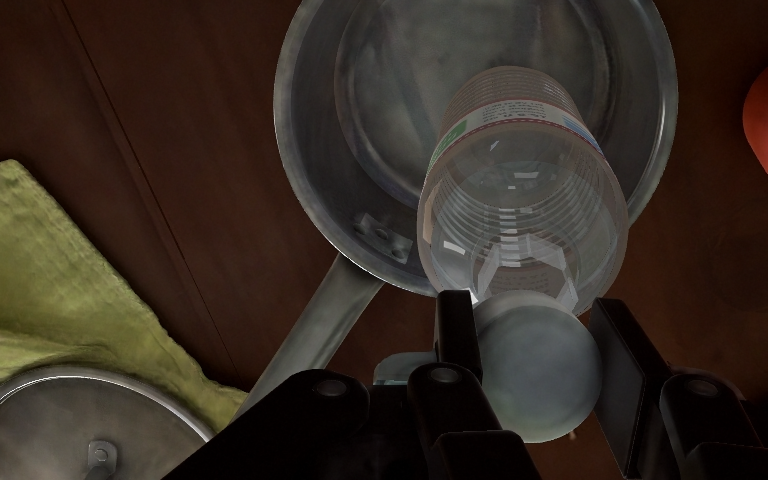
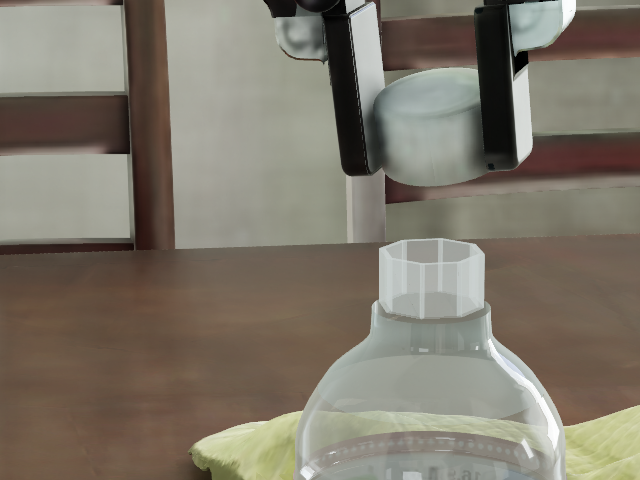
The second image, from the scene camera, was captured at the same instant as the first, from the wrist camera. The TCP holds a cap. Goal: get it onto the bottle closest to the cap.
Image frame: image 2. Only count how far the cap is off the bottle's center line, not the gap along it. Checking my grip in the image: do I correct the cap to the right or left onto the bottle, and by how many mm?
Left, 3 mm

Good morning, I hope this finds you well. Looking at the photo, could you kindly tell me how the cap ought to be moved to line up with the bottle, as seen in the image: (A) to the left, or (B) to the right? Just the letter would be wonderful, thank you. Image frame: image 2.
A

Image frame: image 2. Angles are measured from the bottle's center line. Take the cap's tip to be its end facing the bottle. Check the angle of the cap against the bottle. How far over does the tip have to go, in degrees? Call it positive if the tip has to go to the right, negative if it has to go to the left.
-9°

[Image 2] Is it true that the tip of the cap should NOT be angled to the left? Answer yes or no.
no

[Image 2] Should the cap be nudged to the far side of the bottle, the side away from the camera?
No

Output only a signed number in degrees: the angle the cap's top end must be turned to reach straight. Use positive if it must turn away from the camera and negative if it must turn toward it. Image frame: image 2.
12
